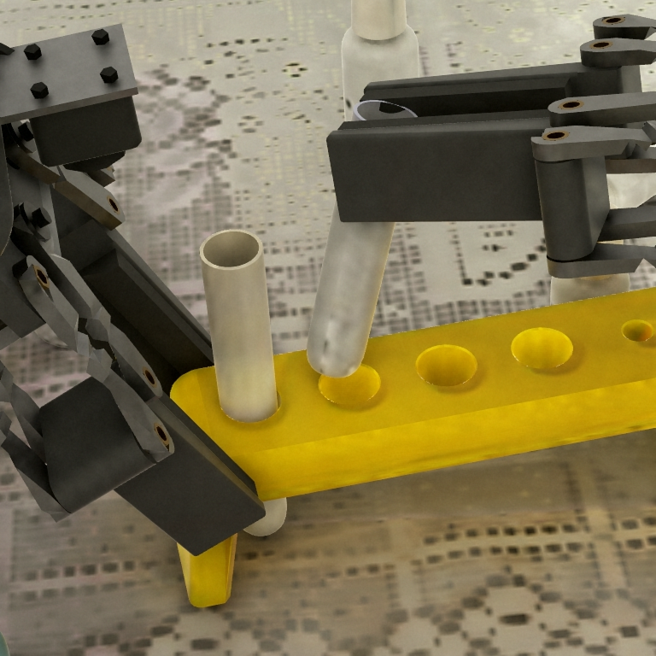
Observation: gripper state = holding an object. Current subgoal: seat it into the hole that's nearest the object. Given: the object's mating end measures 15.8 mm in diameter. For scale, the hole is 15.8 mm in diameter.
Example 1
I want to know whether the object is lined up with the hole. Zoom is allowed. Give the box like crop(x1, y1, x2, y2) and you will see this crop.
crop(220, 210, 470, 460)
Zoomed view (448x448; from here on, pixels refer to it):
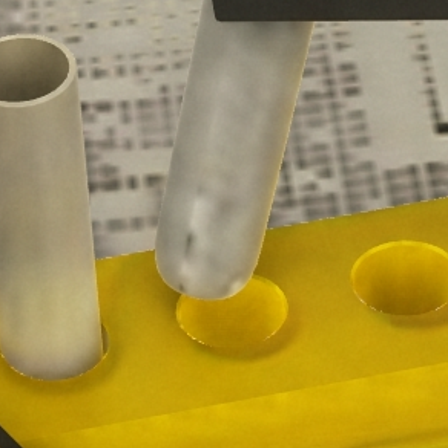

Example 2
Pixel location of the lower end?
x=199, y=282

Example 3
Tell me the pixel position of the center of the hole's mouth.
x=231, y=309

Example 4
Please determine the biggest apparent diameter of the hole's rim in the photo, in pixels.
105 px

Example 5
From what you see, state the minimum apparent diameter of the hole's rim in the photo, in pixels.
71 px

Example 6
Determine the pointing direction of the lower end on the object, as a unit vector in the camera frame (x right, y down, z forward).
[-0.18, 0.85, 0.50]

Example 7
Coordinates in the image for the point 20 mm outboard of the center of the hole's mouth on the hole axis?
x=226, y=210

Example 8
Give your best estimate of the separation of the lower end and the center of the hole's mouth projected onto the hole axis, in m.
0.005 m

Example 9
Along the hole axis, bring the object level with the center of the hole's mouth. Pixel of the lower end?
x=201, y=307

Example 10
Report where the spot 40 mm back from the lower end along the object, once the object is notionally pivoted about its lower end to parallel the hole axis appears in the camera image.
x=186, y=77

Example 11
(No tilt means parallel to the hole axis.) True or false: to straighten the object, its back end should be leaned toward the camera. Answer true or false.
true

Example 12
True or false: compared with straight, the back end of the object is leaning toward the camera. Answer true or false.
false

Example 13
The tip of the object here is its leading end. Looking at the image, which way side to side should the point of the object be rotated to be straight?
Right

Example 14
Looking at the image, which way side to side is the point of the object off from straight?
Left

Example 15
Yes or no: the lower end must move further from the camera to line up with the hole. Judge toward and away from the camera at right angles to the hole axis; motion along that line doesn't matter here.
no

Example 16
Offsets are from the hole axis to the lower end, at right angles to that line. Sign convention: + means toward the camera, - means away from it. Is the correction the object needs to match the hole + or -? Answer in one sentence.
The correction is +.
